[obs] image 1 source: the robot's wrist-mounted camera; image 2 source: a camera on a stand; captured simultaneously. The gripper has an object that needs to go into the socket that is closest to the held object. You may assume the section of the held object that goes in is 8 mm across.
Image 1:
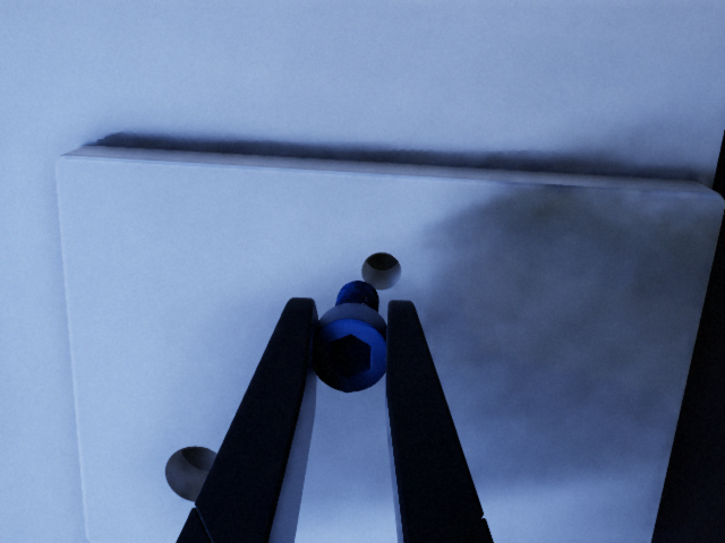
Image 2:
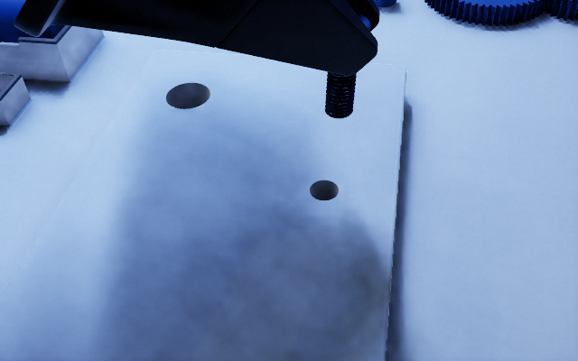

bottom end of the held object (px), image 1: [358, 299]
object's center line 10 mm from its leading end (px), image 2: [341, 81]
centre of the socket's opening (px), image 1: [381, 271]
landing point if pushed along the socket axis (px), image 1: [363, 255]
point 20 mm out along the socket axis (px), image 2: [324, 141]
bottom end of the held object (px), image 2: [338, 110]
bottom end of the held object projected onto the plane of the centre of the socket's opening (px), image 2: [337, 181]
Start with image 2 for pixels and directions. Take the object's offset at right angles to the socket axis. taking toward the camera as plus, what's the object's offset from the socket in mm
-4.0 mm
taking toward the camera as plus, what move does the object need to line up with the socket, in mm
+4.0 mm
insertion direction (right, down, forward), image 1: [0.03, -0.32, 0.95]
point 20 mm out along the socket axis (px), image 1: [380, 302]
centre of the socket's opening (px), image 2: [324, 190]
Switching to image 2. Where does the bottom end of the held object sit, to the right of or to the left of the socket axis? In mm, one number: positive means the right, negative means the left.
4.1
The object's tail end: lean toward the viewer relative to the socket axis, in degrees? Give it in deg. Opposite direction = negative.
0
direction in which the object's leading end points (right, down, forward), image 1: [0.04, -0.28, 0.96]
